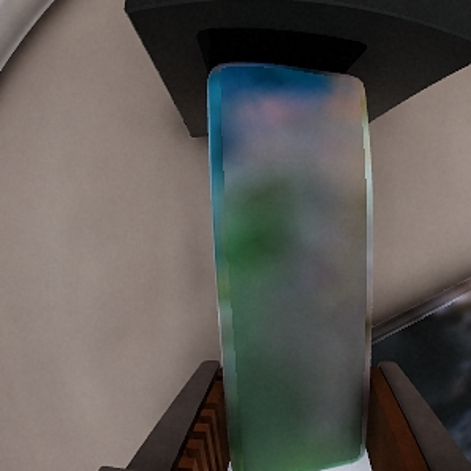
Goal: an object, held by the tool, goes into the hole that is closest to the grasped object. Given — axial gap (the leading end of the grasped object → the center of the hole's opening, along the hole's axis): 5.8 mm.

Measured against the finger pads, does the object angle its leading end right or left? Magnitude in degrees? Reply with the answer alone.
Left, 2 degrees

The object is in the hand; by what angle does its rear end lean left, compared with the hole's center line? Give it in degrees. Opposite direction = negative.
-1

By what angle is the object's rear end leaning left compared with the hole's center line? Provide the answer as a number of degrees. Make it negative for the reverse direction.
-1

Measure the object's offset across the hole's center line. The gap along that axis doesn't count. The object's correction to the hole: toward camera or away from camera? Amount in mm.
Toward camera, 5.0 mm.

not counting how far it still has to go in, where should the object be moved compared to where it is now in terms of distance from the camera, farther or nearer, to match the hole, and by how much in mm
nearer, 5.0 mm

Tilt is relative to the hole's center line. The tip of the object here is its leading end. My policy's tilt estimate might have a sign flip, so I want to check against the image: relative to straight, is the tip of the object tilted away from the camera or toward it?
The tip is tilted away from the camera.

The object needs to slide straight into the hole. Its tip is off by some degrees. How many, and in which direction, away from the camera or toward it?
9 degrees, away from the camera.

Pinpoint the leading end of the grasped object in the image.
[283, 88]

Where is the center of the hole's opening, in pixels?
[279, 56]

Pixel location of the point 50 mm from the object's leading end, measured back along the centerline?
[294, 316]

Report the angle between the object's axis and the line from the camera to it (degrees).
58 degrees

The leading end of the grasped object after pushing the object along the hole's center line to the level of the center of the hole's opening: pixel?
[282, 66]
